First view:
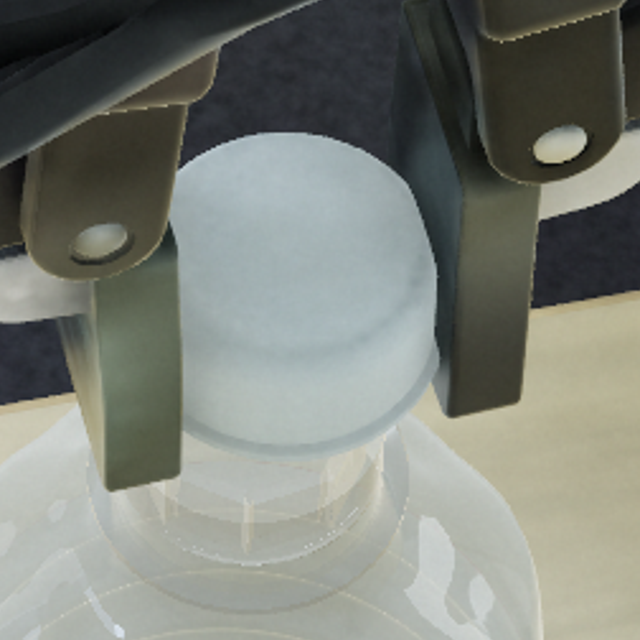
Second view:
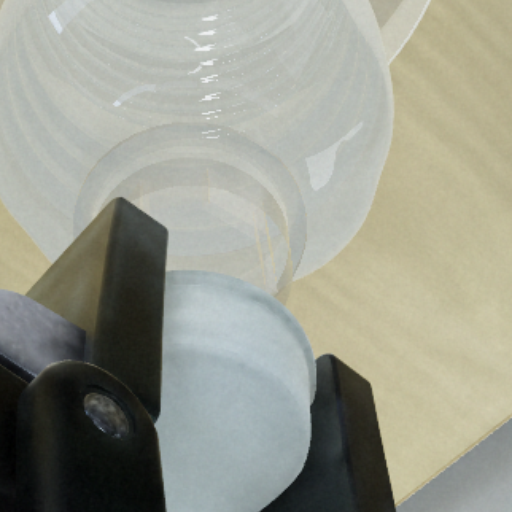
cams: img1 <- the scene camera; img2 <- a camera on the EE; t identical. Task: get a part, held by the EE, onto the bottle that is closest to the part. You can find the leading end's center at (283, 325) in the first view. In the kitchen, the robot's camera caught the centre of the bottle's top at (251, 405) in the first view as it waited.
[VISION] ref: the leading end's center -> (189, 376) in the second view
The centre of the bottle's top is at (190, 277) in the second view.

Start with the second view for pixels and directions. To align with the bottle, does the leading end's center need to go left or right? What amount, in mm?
right, 0.3 mm
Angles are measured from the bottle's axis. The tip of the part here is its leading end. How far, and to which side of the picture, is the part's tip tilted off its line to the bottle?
2° to the right
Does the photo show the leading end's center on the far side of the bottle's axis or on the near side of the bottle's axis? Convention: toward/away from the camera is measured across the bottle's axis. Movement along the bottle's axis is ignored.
far side
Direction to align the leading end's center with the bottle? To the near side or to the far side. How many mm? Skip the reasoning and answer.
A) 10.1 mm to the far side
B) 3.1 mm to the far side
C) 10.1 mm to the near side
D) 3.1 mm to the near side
D
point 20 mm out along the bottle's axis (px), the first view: (258, 282)
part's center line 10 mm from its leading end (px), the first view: (286, 264)
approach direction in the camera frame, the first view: [0.00, 0.51, 0.86]
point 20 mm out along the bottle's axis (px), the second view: (192, 373)
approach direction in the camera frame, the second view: [-0.03, -0.57, 0.82]
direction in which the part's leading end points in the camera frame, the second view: [0.01, -0.58, 0.82]
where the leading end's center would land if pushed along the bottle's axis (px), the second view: (188, 299)
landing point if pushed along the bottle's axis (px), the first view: (277, 424)
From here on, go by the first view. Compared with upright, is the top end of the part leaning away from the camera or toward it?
toward
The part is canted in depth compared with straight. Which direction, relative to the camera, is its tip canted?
Away from the camera
